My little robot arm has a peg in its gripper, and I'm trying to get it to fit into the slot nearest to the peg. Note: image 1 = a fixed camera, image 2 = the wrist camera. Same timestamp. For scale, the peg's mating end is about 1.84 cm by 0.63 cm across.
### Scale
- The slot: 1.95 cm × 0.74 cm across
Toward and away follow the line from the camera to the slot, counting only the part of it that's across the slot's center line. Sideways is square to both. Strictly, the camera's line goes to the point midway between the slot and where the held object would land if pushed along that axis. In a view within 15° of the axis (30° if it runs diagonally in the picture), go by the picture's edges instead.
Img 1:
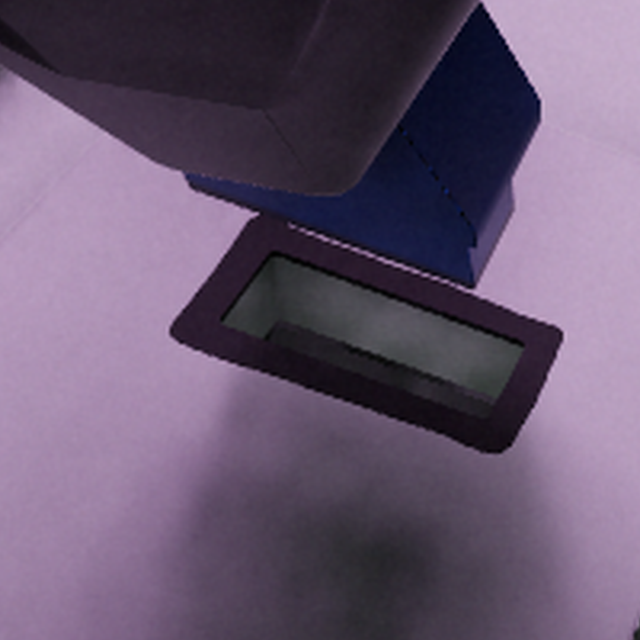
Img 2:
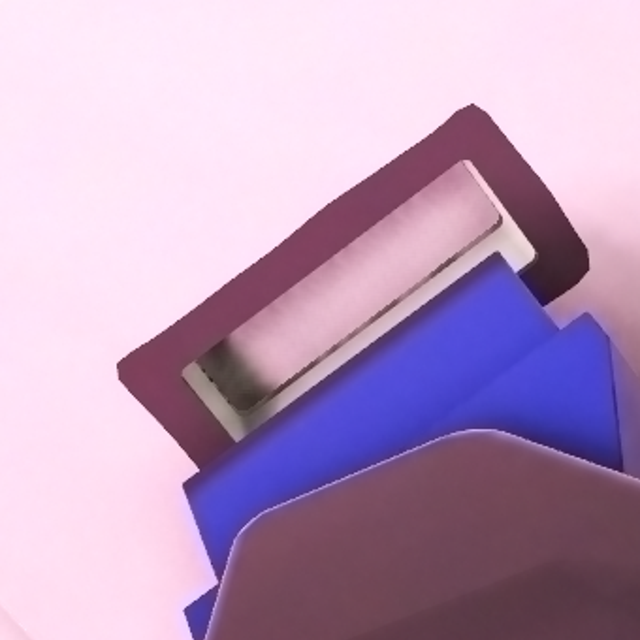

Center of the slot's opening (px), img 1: (377, 333)
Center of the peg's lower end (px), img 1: (356, 199)
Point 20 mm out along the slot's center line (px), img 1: (380, 139)
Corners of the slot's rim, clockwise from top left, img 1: (271, 247), (529, 342), (487, 422), (214, 323)
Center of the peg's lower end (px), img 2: (374, 410)
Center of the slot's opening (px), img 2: (361, 315)
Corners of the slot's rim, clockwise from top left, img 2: (175, 372), (467, 153), (544, 258), (258, 474)
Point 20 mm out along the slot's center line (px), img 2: (431, 439)
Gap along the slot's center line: 13.4 mm
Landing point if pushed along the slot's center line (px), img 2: (334, 330)
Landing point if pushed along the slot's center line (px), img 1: (357, 322)
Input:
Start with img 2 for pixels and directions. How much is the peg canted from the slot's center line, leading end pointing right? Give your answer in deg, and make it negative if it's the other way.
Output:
-1.2
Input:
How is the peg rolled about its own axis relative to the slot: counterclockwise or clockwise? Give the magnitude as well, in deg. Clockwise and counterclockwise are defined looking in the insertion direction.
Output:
Counterclockwise, 0.1°
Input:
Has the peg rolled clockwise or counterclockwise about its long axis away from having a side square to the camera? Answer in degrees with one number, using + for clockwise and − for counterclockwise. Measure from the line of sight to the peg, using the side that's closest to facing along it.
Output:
-8.5
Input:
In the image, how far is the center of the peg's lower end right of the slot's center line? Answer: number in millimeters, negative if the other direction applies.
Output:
-1.7
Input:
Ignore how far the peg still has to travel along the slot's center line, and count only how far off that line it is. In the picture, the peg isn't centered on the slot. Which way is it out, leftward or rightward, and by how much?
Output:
Leftward, 1.7 mm
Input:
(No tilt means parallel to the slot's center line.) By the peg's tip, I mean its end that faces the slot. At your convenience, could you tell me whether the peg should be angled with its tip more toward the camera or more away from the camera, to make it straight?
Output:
Away
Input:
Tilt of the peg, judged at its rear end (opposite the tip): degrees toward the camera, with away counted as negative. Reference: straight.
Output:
-14.4°
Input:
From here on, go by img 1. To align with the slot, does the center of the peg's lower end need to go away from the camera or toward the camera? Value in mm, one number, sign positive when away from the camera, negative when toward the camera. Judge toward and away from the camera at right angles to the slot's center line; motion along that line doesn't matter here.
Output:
-1.0
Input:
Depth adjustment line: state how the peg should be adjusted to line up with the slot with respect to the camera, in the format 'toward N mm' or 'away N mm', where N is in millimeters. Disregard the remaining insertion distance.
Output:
toward 1.0 mm
